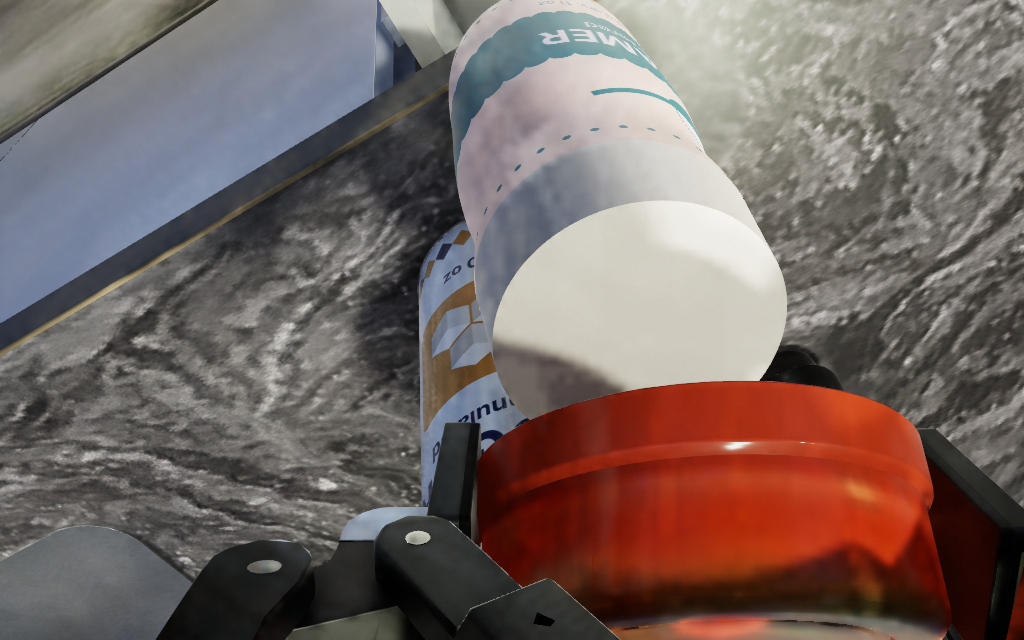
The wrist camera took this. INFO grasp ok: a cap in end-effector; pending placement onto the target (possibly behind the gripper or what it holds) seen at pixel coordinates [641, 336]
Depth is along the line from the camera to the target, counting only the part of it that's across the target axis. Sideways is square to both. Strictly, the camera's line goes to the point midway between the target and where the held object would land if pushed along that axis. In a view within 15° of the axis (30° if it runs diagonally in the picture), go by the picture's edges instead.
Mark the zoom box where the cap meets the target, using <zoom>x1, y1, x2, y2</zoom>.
<zoom>310, 20, 930, 640</zoom>
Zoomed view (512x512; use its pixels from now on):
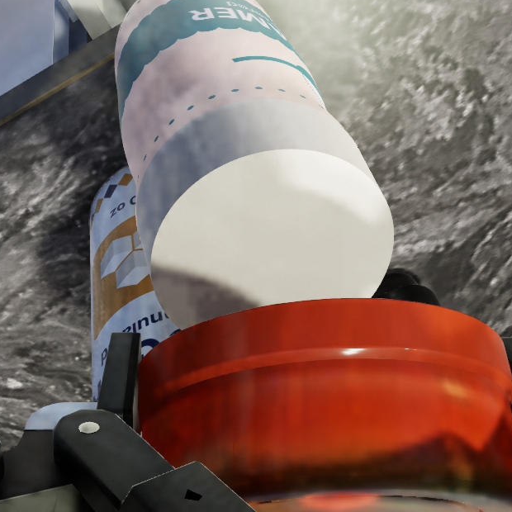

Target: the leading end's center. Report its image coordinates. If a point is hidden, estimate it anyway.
(313, 375)

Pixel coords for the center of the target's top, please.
(273, 261)

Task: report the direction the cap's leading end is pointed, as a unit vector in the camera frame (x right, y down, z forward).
[-0.01, -0.86, 0.52]

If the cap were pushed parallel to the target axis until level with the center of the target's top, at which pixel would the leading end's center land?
(275, 276)

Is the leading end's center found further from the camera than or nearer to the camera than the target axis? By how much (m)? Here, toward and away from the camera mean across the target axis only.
further, 0.005 m

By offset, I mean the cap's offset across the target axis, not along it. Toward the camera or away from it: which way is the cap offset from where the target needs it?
Away

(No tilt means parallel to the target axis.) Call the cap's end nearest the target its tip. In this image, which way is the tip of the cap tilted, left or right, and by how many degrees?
Right, 14 degrees

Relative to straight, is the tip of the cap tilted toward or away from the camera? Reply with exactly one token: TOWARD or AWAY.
TOWARD

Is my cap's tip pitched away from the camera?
No.
